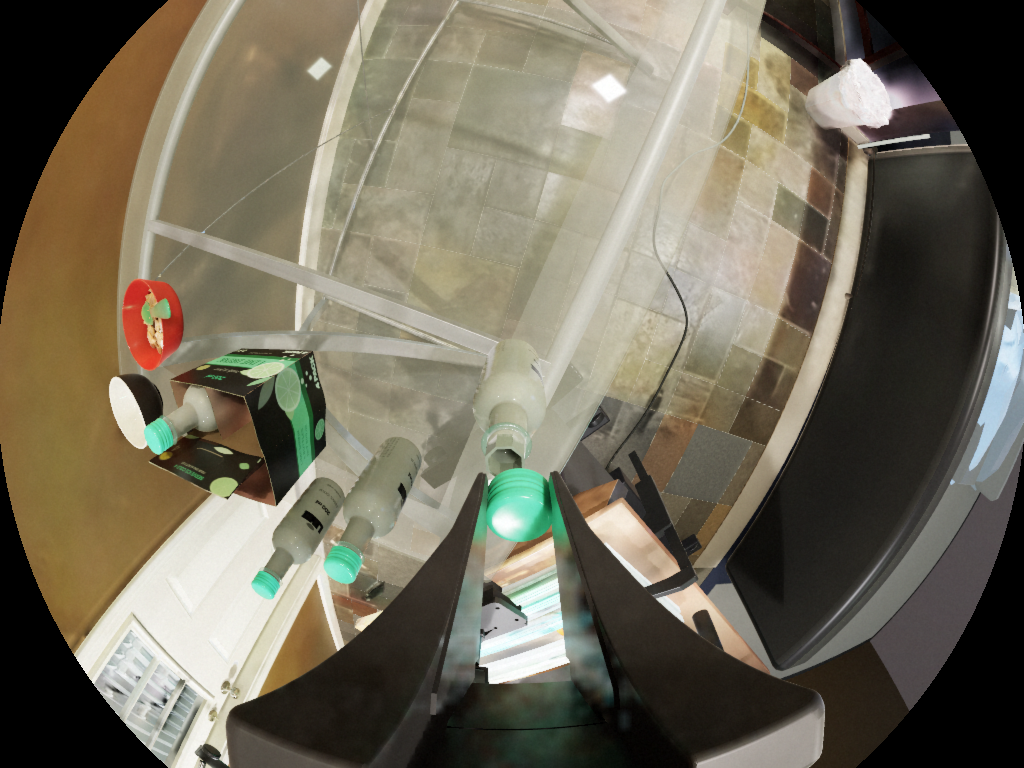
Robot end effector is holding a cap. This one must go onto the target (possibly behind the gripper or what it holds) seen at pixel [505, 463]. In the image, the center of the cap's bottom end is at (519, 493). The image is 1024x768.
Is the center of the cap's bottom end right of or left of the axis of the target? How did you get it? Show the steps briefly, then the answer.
Leading end at (519, 493), target at (505, 463)
Gap along the axis ≈ 29.8 mm
Pushed straight on, it lands at (519, 454)
Its miss has a component of 14.2 px right
Scale that way ≈ 2.09 px/mm
Offset = 14.2 / 2.09 = 6.8 mm
Answer: right
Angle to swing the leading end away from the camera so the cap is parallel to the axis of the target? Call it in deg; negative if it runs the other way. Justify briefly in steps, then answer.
If it were straight, the cap would be seen about 38° from end-on
It's seen about 39° from end-on
Its tail end leans 39 - 38 = 1° away from the camera, so its leading end points towards the camera
Answer: +1
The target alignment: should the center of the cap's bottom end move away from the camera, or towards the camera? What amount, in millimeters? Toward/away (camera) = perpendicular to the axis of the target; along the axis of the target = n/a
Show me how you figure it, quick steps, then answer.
Leading end at (519, 493), target at (505, 463)
Gap along the axis ≈ 29.8 mm
Pushed straight on, it lands at (519, 454)
Its miss has a component of 9.1 px towards the camera
Scale that way ≈ 1.75 px/mm
Offset = 9.1 / 1.75 = 5.2 mm
Answer: away, 5.2 mm
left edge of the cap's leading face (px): (487, 492)
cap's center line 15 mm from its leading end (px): (519, 518)
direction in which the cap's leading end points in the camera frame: [0.01, -0.37, 0.93]
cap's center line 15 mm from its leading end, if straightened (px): (518, 518)
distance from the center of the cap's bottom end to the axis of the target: 8.6 mm
